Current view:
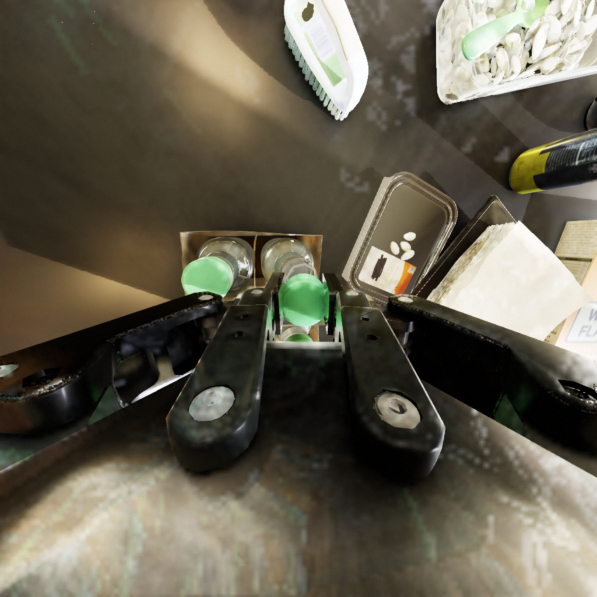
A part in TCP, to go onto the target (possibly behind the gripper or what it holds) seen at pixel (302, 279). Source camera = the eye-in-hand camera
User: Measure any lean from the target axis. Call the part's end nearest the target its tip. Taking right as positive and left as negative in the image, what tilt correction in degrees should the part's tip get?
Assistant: -10.9°

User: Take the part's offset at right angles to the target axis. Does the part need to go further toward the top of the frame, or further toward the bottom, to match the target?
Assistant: Further toward the top

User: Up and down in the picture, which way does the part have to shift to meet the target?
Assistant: Up

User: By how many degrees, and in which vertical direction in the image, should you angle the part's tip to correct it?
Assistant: 4.8° down
